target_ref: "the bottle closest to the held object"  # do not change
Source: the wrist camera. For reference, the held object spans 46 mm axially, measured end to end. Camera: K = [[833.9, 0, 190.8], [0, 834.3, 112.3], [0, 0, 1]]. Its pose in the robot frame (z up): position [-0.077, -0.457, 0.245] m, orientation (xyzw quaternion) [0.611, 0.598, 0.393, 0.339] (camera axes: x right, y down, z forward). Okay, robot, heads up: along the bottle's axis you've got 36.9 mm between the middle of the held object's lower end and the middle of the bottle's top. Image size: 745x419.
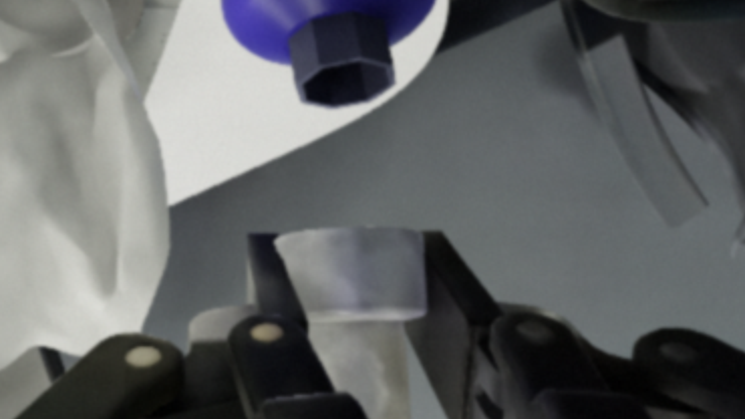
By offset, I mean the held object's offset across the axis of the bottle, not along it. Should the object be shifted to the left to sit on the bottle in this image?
No
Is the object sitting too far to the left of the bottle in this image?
Yes
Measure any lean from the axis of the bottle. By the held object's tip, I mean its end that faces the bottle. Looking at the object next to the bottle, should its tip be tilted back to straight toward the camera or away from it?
Its tip should be tilted back away from the camera.
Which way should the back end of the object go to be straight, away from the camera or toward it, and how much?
Toward the camera, 10 degrees.
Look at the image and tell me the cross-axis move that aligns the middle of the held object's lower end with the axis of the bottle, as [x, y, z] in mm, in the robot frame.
[5.5, 6.8, 0.0]
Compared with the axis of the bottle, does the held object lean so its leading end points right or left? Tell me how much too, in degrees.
right, 6 degrees
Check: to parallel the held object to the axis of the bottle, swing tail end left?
no
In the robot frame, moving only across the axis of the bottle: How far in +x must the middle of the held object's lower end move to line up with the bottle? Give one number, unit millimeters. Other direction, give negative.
+5.5
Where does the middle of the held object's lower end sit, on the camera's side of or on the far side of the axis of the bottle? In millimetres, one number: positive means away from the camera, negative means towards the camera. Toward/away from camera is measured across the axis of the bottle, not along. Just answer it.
-7.0
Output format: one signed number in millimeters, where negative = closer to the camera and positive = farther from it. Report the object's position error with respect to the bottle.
-7.0
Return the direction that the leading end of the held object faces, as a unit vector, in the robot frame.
[-0.19, 0.05, -0.98]
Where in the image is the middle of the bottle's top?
[346, 84]
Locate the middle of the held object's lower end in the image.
[347, 237]
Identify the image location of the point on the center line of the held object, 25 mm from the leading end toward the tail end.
[356, 371]
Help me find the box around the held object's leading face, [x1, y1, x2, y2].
[273, 226, 423, 246]
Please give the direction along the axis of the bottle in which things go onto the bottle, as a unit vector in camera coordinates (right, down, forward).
[-0.08, -0.88, 0.46]
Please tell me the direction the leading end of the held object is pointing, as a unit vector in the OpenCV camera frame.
[-0.02, -0.96, 0.28]
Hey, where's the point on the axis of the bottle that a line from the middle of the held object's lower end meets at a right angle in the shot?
[375, 244]
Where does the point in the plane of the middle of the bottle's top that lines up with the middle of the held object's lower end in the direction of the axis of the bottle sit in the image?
[319, 74]
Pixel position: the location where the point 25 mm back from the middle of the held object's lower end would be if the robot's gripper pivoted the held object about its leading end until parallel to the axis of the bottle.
[369, 369]
